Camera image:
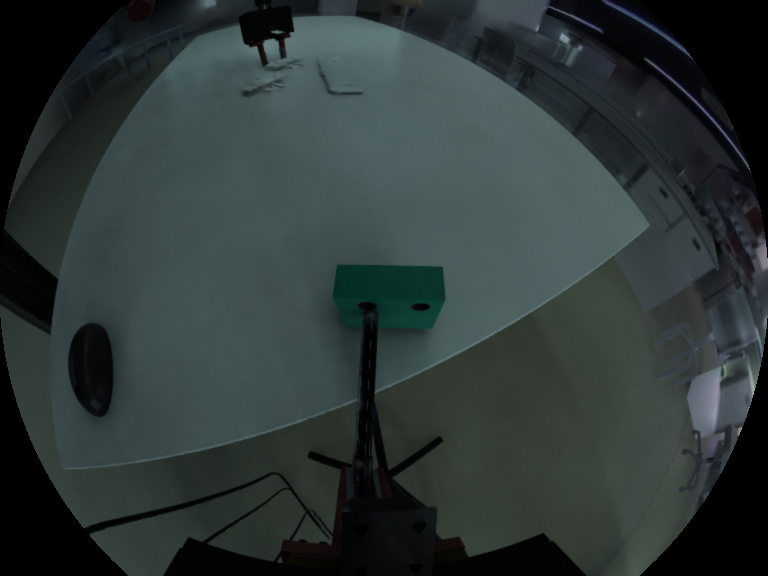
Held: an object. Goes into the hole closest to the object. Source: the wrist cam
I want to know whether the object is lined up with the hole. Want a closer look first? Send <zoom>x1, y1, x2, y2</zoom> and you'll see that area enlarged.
<zoom>330, 260, 430, 360</zoom>
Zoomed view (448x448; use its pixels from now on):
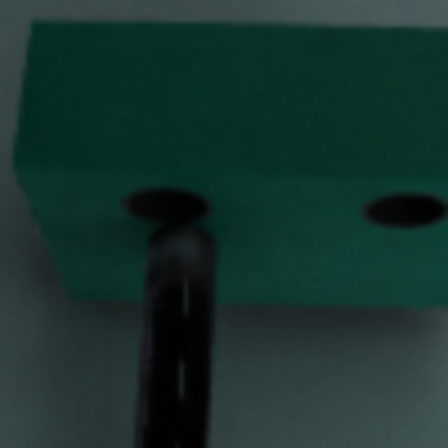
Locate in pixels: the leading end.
[183, 233]
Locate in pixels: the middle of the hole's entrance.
[167, 206]
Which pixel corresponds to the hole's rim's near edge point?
[168, 189]
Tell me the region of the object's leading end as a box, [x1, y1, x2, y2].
[148, 220, 217, 246]
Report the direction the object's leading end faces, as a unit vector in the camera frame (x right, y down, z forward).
[0.04, -0.89, 0.45]
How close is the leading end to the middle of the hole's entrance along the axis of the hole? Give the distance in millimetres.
0.8 mm
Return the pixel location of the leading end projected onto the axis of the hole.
[167, 210]
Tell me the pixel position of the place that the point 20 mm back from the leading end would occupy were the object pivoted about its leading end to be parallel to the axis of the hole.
[176, 357]
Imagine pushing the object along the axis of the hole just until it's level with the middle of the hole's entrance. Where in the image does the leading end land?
[183, 229]
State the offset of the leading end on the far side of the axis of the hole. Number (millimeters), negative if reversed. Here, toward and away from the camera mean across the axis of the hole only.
8.6
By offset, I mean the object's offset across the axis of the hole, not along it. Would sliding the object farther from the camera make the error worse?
Yes
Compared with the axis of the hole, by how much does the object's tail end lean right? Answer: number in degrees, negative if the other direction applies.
0
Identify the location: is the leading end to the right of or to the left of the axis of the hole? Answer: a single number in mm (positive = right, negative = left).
2.7
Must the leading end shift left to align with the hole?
yes
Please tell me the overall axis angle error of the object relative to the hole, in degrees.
1
